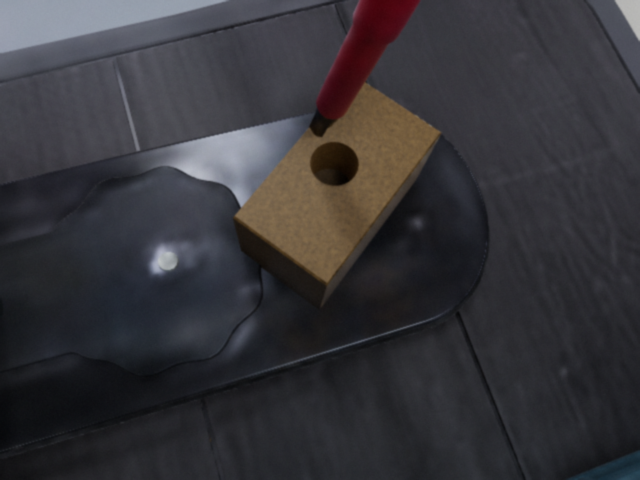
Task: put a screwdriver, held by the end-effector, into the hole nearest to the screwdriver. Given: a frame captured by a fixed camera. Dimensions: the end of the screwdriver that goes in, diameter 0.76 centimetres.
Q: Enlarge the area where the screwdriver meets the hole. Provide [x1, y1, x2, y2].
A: [230, 80, 370, 220]
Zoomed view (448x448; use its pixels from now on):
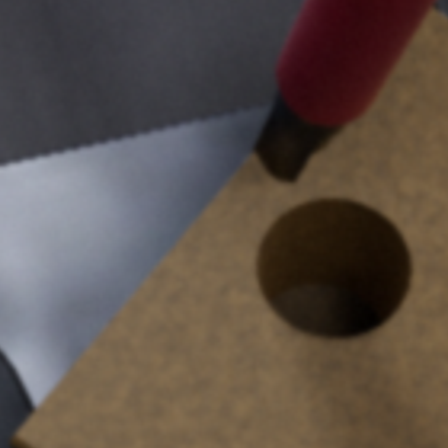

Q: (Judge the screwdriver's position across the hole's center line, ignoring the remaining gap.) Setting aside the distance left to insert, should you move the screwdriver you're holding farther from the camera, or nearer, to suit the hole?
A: Nearer

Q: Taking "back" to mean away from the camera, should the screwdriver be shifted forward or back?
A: forward

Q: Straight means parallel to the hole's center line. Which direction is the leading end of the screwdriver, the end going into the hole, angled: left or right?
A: left

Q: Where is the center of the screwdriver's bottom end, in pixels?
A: (276, 172)

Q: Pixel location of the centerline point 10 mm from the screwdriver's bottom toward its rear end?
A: (308, 114)

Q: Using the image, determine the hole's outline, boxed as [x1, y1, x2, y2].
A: [257, 198, 411, 337]

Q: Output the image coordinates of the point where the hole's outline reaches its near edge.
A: (324, 338)

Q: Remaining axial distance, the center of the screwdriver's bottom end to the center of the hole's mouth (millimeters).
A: 5.0 mm

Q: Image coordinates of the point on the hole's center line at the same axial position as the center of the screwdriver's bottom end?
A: (339, 240)

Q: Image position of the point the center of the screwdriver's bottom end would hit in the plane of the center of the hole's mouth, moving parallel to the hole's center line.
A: (273, 202)
